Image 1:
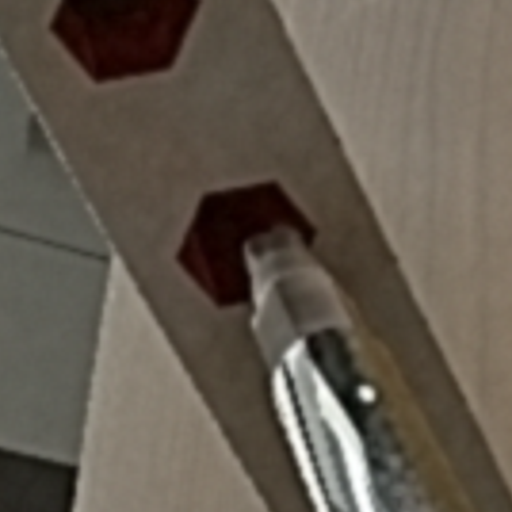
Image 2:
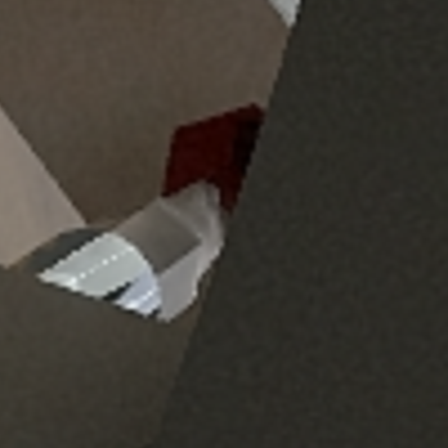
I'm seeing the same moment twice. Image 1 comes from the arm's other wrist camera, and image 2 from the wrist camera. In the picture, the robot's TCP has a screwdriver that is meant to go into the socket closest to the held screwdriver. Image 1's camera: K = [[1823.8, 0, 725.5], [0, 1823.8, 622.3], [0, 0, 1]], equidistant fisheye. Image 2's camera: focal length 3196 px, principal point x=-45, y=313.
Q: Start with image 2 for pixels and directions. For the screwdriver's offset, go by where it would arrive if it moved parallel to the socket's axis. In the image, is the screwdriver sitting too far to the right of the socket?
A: No
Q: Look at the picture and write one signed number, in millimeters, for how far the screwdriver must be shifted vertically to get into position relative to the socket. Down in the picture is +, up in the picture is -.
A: -1.2 mm
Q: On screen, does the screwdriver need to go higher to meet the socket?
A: Yes
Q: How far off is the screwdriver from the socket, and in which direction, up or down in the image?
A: 1.2 mm down
